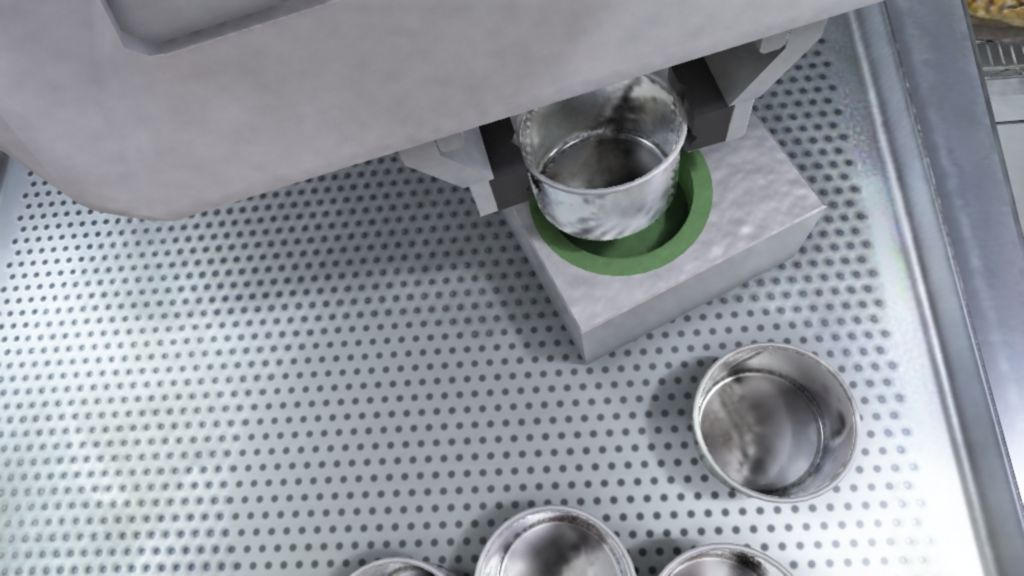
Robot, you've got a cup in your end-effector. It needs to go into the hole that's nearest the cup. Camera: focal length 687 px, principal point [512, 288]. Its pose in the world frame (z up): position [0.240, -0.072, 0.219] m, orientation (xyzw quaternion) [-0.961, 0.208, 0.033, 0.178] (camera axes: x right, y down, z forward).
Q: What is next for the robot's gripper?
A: Swing the cup's rear end 3° right and 11° towards the camera, pivoting on its lower end. Move the cup 3.8 mm right and 1.1 mm away from the camera. Then slide it straight in.
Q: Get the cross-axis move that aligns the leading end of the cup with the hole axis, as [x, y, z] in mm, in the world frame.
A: [3.9, -0.6, 0.0]
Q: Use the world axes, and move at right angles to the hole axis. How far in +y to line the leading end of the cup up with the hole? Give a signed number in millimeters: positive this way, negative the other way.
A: -0.6
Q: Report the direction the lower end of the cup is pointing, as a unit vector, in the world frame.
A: [-0.03, -0.20, -0.98]
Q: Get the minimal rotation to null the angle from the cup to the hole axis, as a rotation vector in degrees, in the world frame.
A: [12, -2, 0]
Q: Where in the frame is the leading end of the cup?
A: [605, 185]
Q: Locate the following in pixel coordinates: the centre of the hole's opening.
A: [618, 190]
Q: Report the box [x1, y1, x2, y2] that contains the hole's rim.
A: [547, 127, 693, 258]
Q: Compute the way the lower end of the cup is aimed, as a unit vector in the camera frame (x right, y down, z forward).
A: [0.18, 0.50, 0.84]
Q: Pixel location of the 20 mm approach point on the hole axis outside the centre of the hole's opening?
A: [619, 154]
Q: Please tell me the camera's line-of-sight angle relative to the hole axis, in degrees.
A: 27
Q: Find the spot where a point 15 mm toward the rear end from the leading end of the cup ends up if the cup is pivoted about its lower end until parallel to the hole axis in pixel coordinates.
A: [604, 157]
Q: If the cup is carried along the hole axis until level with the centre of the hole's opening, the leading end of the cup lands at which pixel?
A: [605, 194]
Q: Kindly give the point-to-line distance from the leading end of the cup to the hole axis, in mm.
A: 4.0
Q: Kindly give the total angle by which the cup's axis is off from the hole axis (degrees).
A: 12
